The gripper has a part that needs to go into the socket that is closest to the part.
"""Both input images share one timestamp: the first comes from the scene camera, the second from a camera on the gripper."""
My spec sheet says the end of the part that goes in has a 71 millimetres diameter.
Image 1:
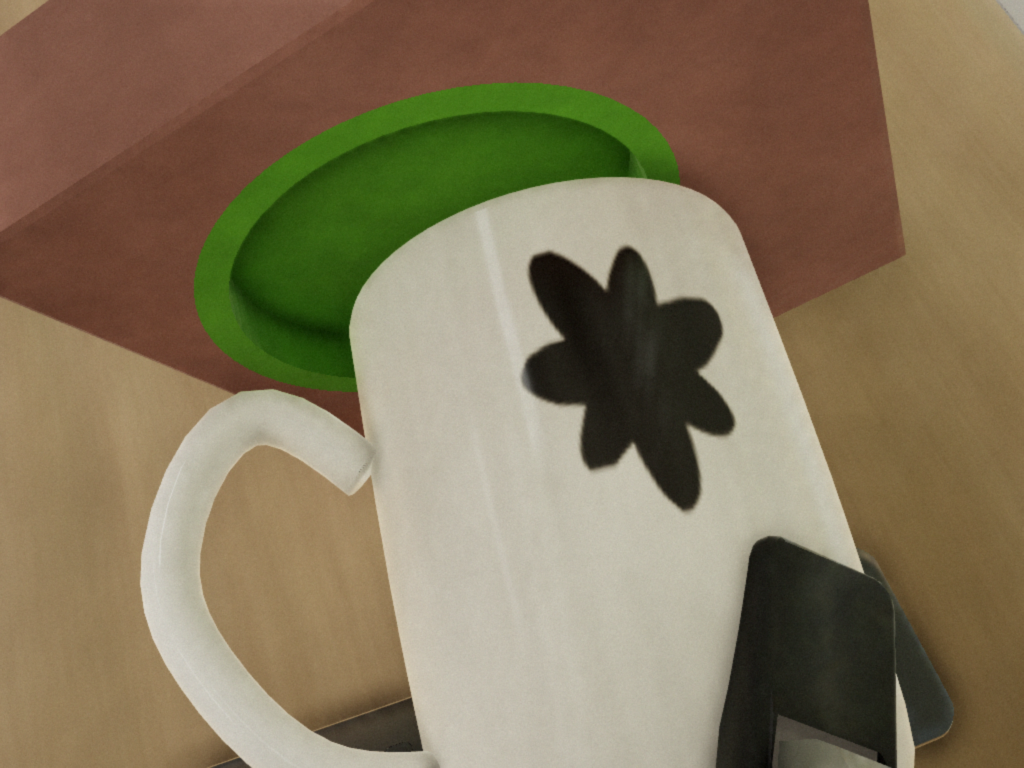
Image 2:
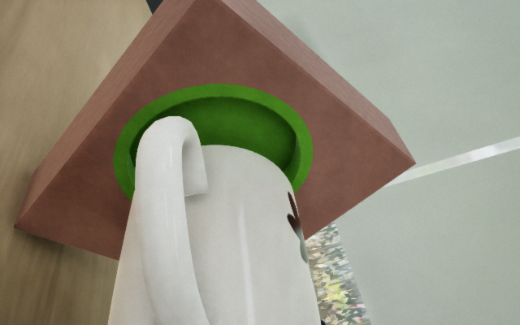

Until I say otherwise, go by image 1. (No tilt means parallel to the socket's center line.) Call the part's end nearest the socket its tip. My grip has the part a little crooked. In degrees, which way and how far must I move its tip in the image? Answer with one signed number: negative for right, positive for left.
5°

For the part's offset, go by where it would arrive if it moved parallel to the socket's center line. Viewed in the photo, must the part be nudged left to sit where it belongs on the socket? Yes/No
Yes

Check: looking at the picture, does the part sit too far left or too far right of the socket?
Too far right

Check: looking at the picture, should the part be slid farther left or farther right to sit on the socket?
Farther left

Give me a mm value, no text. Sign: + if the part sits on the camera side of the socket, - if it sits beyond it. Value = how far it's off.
-11.3

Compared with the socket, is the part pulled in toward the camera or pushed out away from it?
Pushed out
